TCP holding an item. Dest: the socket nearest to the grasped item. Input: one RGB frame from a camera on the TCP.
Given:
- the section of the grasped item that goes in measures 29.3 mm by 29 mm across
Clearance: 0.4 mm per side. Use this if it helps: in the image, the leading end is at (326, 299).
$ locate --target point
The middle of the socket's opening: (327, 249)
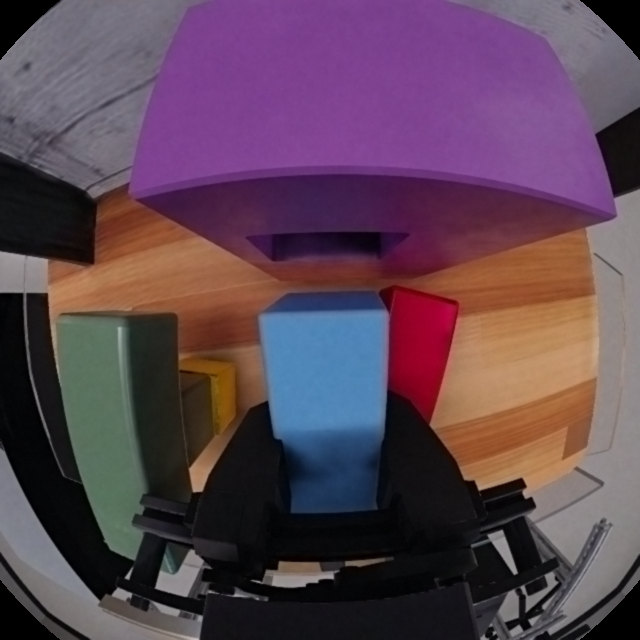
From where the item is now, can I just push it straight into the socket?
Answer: No. Swing the item's back end 12 deg toward the viewer, pivoting on its leading end. Turn it 6 deg clockwise, as seen from its back end. Move the item 10.8 mm toward the viewer. Then slide it straight in.
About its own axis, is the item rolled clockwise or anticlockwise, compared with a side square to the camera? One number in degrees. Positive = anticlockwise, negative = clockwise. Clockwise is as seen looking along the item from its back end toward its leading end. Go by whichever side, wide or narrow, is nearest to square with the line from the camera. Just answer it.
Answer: 6
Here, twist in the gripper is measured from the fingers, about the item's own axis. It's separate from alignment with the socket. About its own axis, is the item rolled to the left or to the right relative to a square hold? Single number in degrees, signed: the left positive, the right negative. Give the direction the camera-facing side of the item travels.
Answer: 6
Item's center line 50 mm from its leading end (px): (333, 451)
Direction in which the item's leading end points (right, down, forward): [-0.05, -0.97, -0.24]
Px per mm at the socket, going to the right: 4.5
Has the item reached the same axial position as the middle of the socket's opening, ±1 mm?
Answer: No
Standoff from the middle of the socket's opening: 11.0 mm
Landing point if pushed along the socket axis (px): (325, 257)
